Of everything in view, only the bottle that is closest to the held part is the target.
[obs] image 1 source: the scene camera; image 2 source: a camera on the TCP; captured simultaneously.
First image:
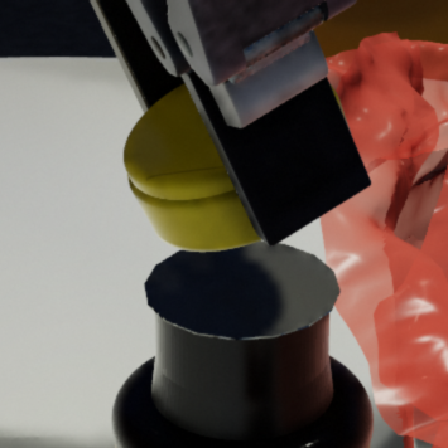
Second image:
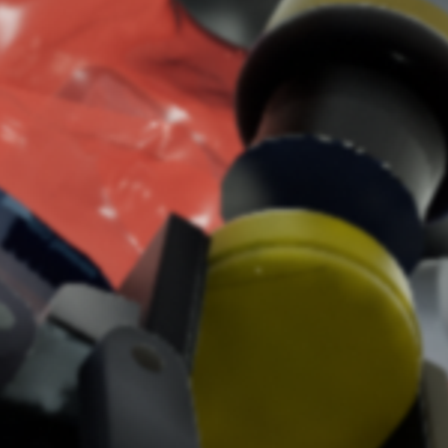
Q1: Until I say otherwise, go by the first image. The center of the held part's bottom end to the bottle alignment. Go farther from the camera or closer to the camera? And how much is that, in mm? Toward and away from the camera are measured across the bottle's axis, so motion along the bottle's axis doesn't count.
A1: 4 mm closer
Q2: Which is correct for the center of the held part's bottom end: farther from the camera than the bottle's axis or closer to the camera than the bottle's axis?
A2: Farther
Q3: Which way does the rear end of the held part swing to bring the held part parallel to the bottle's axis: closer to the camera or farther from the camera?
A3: Farther
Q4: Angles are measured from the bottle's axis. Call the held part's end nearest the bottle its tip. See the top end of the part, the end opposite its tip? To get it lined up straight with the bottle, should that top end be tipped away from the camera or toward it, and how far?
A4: Away from the camera, 4 degrees.
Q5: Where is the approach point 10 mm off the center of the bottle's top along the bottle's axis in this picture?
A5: [241, 239]
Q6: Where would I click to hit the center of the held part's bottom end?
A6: [253, 183]
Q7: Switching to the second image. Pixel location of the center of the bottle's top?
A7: [319, 222]
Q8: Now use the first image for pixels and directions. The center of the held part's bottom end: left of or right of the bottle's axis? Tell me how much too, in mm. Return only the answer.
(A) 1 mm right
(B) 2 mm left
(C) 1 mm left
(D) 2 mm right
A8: D
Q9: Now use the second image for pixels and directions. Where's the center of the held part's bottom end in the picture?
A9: [288, 322]
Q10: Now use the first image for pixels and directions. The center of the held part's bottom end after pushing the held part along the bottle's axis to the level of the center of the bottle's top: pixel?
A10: [252, 276]
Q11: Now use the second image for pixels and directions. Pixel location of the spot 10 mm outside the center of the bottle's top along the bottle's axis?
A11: [302, 262]
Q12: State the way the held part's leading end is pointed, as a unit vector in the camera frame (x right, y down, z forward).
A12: [0.00, -0.37, 0.93]
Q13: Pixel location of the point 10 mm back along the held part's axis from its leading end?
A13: [287, 358]
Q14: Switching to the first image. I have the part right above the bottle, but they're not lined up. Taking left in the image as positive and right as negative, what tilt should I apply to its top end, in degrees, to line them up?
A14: -21°
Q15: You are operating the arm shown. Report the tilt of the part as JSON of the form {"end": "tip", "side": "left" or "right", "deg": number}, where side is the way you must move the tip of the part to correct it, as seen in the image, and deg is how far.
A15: {"end": "tip", "side": "left", "deg": 21}
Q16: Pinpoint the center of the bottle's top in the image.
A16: [242, 287]
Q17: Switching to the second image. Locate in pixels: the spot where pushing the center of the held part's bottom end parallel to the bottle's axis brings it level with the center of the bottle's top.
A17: [321, 242]
